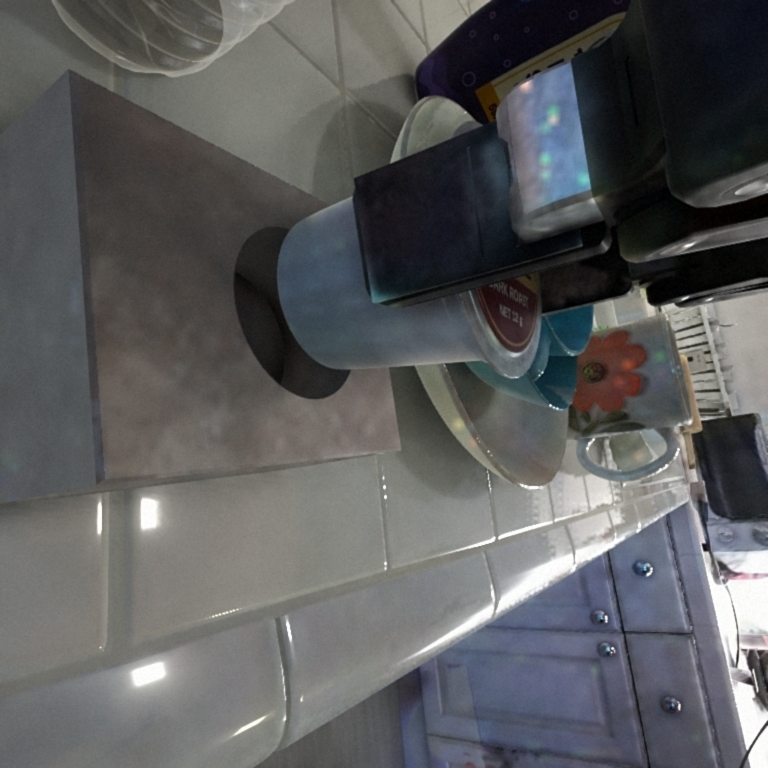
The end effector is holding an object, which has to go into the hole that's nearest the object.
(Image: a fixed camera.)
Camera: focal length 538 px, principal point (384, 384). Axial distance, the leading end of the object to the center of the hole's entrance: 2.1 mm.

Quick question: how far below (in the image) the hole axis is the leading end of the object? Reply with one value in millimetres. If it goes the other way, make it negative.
-1.9
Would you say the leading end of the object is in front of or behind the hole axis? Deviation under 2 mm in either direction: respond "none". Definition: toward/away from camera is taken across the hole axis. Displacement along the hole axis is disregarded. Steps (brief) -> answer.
Leading end at (327, 295), hole at (302, 312)
Gap along the axis ≈ 2.1 mm
Pushed straight in, it lands at (321, 297)
Its miss has a component of 23.2 px away from the viewer
Scale that way ≈ 2.45 px/mm
Offset = 23.2 / 2.45 = 9.5 mm
Answer: behind
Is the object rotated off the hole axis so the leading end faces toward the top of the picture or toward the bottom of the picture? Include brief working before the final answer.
Leading end at (327, 295)
10 mm back along its center line: (360, 287)
If it were straight, that would be at (360, 282)
The difference has a component of 4.1 px toward the bottom of the picture
At about 4.29 px/mm, that's 4.1 / 4.29 = 1.0 mm
Its back end leans asin(1.0 / 10) = 6° that way, so its leading end points toward the top of the picture
Answer: up
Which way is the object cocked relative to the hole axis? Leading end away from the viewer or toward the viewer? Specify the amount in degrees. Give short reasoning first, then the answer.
If it were straight, the object would be seen about 56° from end-on
It's seen about 53° from end-on
Its back end leans 56 - 53 = 3° toward the viewer, so its leading end points away from the viewer
Answer: away, 3°
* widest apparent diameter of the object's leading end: 154 px
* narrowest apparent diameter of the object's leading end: 91 px
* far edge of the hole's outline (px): (346, 296)
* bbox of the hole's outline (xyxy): [233, 226, 355, 399]
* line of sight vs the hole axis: 52°
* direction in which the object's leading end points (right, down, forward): [-0.83, 0.10, 0.54]
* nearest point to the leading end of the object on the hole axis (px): (309, 310)
